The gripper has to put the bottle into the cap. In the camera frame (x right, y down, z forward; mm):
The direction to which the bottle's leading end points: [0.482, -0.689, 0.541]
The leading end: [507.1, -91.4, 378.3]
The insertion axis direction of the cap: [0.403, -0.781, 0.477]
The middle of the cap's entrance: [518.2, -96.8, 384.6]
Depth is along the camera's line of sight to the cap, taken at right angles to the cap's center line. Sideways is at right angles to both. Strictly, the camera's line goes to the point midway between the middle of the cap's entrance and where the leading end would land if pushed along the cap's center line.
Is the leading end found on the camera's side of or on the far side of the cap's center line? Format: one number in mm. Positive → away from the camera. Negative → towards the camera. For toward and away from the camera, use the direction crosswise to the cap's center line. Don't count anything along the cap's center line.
-7.1
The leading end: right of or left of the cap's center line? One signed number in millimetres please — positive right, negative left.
-2.2
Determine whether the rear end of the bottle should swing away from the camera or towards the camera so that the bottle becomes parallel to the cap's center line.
Away
